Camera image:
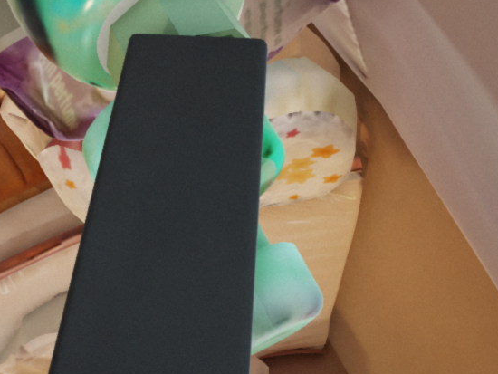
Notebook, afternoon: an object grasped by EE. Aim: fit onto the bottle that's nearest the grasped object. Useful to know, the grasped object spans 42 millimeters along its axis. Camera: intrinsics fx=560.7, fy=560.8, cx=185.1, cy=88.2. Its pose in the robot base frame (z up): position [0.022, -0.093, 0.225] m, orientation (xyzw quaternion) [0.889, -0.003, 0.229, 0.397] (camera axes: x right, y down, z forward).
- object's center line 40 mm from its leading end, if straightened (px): [269, 319]
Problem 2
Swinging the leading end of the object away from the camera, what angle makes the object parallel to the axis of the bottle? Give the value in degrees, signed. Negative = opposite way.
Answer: 5
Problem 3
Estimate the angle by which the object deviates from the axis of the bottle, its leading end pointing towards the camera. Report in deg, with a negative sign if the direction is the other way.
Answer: 5
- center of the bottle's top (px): [196, 84]
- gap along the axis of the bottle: 4 mm
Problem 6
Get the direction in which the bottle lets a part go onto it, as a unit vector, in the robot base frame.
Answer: [0.00, 0.00, -1.00]
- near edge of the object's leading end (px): [138, 81]
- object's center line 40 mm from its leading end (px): [267, 325]
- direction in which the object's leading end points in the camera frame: [-0.41, -0.75, 0.51]
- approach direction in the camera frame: [-0.41, -0.70, 0.58]
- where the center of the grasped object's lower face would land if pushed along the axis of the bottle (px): [158, 107]
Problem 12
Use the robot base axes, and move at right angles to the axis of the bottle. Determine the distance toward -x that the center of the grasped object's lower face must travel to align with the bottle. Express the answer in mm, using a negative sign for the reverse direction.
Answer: -7
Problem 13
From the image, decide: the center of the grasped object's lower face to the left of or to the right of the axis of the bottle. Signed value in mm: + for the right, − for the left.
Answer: -9
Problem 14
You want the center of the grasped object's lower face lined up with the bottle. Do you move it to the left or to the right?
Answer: right
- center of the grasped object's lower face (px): [165, 122]
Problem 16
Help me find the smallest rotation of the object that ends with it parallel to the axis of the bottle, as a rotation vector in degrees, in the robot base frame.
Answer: [-5, -1, 0]
